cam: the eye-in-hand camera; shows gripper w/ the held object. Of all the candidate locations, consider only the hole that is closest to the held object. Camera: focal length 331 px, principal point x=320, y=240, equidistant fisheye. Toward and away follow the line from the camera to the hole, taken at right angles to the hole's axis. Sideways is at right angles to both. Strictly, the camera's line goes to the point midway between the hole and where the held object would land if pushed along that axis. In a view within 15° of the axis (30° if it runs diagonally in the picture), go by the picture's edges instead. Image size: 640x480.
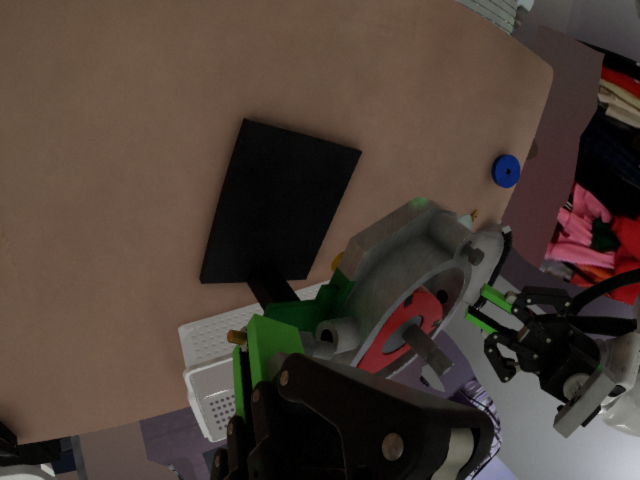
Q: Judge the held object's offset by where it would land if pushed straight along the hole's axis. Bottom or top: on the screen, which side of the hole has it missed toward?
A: bottom
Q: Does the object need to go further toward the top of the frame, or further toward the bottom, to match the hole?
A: Further toward the top
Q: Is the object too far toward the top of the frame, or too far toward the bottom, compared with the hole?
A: Too far toward the bottom
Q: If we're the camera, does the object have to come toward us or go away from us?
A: away from us
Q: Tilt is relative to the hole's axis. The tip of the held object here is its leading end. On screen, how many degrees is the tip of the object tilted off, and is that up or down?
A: 15°, down
